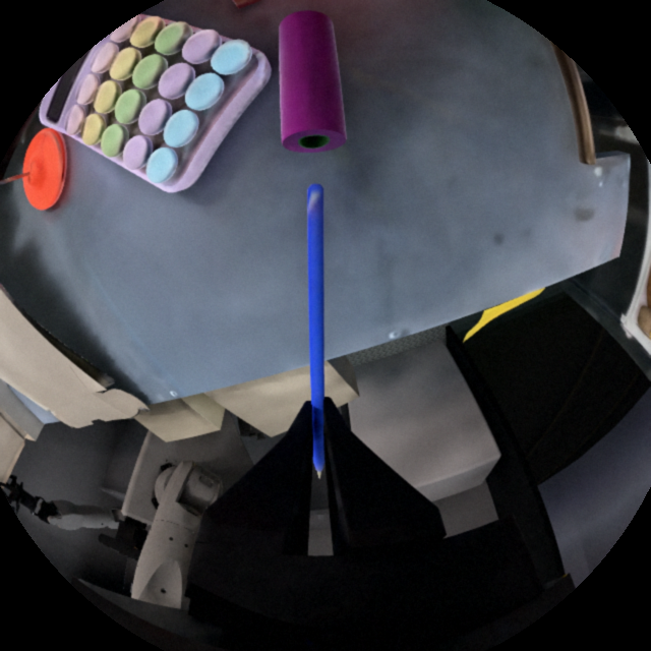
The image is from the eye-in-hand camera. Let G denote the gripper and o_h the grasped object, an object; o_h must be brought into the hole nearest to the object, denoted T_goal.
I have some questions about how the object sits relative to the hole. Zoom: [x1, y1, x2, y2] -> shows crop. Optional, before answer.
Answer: [230, 120, 390, 280]
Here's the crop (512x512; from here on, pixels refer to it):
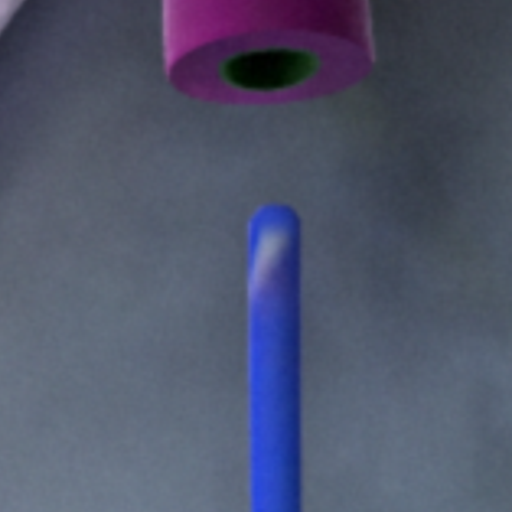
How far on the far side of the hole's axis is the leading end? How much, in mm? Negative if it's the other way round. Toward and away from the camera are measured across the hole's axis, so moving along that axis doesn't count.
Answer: 9.8
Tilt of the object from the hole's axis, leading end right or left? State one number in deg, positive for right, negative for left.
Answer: 3.6
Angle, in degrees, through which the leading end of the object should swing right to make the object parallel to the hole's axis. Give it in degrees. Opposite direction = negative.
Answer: -3.6
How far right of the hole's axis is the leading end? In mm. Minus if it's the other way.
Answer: -0.5
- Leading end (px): [275, 205]
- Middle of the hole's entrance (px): [270, 71]
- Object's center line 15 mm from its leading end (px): [275, 334]
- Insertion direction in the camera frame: [-0.06, -0.94, -0.33]
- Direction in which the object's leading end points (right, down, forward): [0.00, -0.95, -0.31]
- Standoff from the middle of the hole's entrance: 12.8 mm
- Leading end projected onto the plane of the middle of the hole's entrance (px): [268, 103]
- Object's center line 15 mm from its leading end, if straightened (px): [283, 334]
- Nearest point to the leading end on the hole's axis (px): [278, 183]
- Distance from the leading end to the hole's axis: 9.8 mm
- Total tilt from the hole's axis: 3.7°
